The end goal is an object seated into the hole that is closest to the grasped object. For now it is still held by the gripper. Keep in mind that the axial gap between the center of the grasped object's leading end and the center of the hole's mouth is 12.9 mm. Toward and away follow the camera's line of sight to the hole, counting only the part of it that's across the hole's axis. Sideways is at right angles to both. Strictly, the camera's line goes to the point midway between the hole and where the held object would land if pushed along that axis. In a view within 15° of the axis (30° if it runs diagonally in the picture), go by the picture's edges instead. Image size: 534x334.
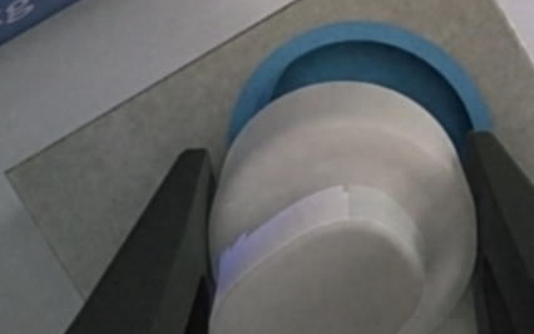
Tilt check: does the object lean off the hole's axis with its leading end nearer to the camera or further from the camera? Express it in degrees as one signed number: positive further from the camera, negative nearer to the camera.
-4
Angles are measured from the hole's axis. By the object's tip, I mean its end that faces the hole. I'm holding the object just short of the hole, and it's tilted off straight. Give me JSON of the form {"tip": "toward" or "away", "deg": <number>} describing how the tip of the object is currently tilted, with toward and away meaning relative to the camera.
{"tip": "toward", "deg": 4}
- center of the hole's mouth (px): (360, 155)
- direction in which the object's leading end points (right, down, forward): [-0.06, -0.24, 0.97]
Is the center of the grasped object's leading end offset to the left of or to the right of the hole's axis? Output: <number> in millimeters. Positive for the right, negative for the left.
-0.2
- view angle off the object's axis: 27°
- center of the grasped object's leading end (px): (342, 195)
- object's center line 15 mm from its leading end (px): (344, 252)
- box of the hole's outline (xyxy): [245, 39, 477, 267]
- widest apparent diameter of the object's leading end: 243 px
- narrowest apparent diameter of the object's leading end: 221 px
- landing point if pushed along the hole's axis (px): (353, 167)
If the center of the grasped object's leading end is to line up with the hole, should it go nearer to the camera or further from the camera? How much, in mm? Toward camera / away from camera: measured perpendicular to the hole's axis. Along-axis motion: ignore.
2.1 mm nearer
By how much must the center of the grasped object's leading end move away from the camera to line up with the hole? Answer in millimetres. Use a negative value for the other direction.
-2.1
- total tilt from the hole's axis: 12°
